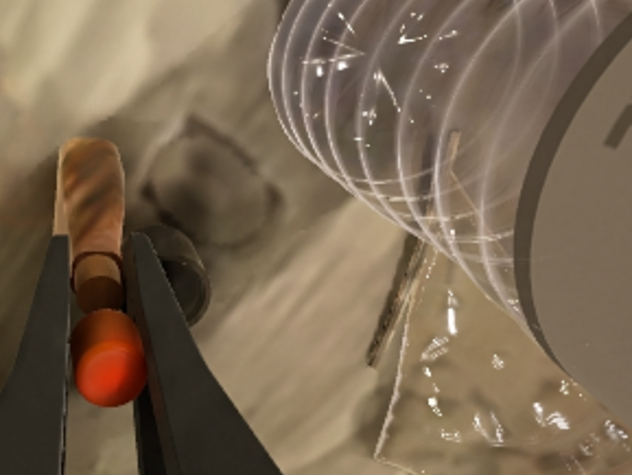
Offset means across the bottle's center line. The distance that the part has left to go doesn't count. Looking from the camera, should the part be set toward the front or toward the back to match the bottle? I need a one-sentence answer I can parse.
It should be set toward the front.
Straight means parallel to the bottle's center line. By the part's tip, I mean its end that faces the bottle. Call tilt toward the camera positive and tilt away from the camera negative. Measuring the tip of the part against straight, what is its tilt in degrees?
-6°
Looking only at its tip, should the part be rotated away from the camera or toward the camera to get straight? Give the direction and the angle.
Toward the camera, 6°
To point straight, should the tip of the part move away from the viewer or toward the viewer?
toward
